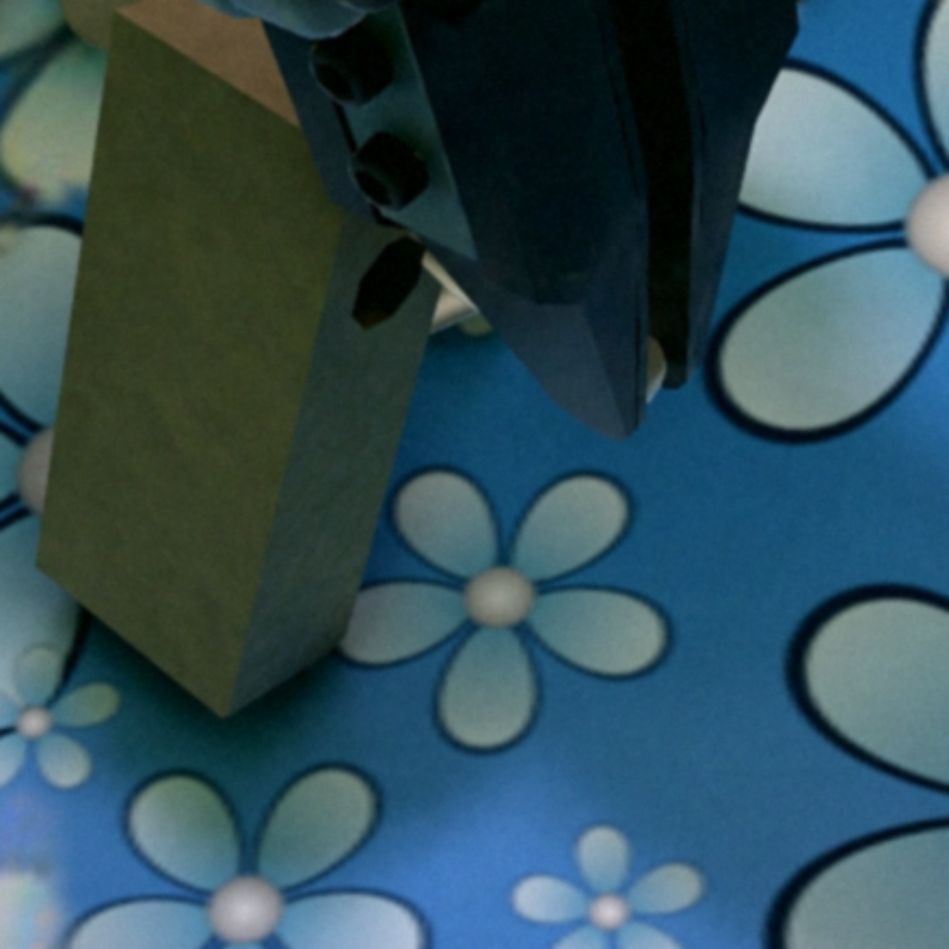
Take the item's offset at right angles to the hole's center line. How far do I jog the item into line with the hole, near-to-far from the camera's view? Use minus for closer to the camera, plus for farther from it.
+1.1 mm
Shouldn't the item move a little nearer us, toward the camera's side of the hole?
No
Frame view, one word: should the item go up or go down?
down
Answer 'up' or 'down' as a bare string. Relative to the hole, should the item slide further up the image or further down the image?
down
